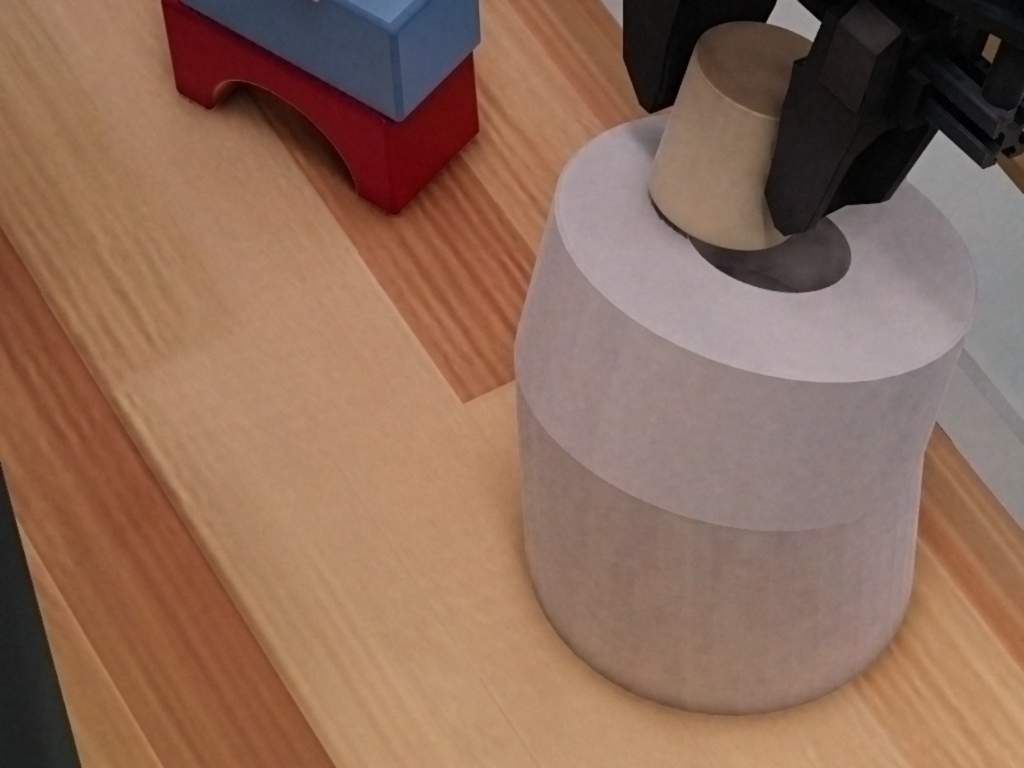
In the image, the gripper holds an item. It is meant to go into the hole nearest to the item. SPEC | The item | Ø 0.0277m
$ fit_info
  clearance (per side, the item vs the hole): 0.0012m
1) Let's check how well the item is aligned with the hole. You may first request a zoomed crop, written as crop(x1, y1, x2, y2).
crop(490, 0, 960, 470)
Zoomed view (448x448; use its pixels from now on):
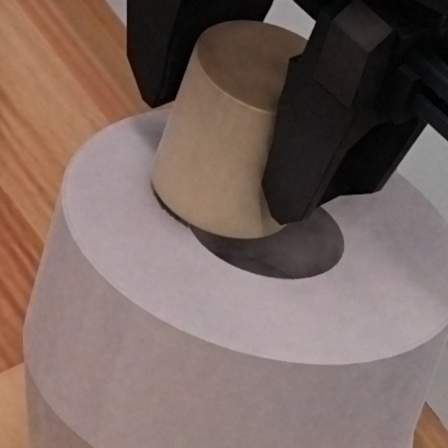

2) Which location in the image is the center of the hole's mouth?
(265, 228)

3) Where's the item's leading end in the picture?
(221, 190)

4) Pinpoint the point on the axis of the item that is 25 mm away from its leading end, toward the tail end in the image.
(261, 86)

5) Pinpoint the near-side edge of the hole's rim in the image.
(251, 273)

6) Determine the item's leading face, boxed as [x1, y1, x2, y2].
[150, 142, 293, 240]

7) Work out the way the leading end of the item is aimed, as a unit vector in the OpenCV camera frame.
[-0.25, 0.72, 0.64]

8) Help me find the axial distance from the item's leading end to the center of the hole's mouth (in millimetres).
1.4 mm

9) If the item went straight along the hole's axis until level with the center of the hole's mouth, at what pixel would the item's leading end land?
(220, 196)

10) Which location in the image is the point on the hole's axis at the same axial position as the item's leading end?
(267, 222)

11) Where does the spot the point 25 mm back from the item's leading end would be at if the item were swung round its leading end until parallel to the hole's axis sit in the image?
(255, 81)

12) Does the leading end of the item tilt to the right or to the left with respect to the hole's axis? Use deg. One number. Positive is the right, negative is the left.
-3

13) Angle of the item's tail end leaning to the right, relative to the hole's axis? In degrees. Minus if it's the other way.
3

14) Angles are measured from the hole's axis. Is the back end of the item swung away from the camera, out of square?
No

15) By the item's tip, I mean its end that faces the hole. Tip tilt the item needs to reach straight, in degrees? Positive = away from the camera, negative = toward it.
-2°

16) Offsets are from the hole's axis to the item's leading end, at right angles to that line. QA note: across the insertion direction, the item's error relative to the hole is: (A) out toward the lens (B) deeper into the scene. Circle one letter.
B

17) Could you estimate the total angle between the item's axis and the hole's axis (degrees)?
4 deg
